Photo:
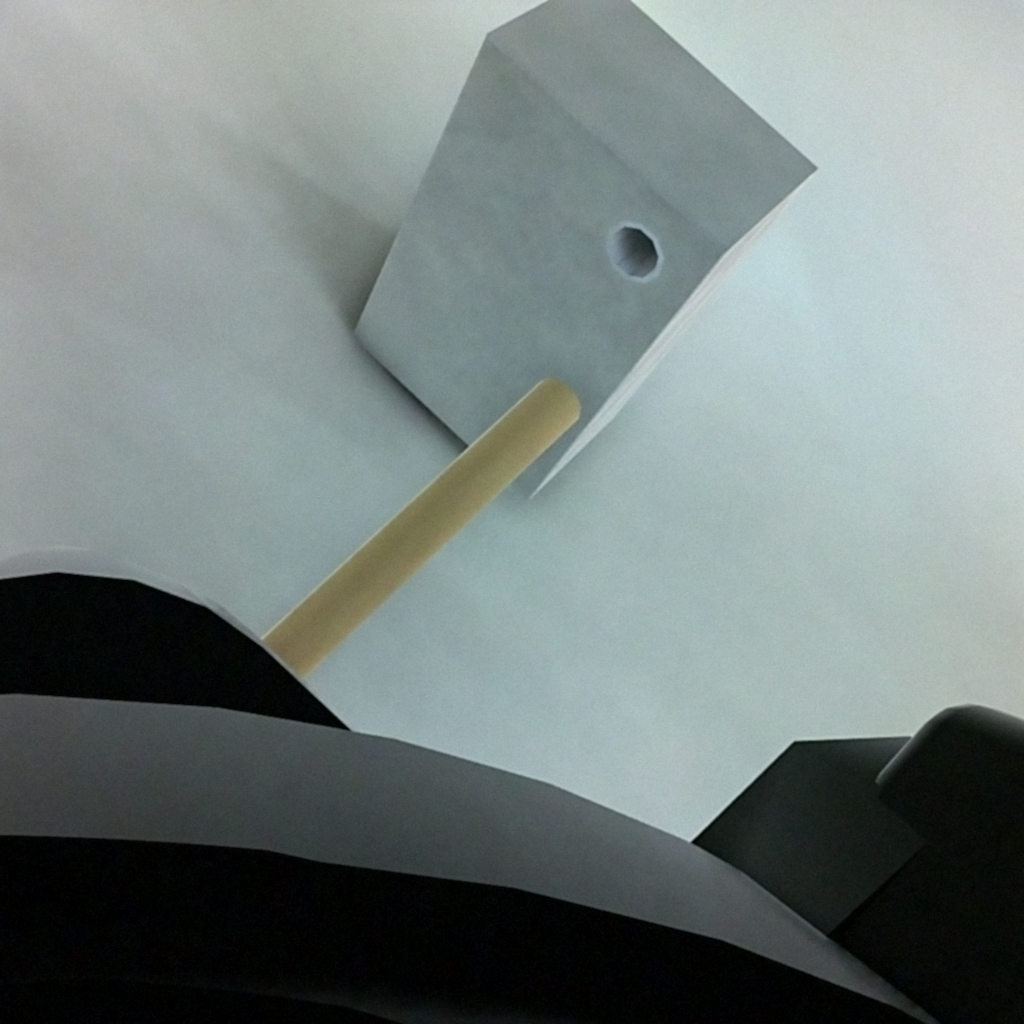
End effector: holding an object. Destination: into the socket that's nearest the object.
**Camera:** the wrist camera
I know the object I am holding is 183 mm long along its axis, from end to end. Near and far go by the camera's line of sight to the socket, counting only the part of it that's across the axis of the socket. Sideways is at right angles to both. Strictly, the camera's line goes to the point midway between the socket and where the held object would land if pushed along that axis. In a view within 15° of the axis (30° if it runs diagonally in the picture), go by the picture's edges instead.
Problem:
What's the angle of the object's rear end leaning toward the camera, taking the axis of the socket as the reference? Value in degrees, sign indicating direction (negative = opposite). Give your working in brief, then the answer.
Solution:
If it were straight, the object would be seen about 48° from end-on
It's seen about 51° from end-on
Its rear end leans 51 - 48 = 3° away from the camera, so its leading end points toward the camera
Answer: -3
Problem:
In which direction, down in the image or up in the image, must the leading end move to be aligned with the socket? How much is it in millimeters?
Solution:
up, 8.3 mm
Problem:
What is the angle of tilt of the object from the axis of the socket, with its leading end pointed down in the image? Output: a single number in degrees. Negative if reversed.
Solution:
-1
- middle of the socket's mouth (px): [634, 252]
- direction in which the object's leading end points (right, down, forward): [0.60, -0.59, 0.55]
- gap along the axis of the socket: 28.7 mm
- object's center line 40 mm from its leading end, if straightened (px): [350, 588]
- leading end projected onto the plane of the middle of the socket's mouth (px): [672, 298]
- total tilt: 3°
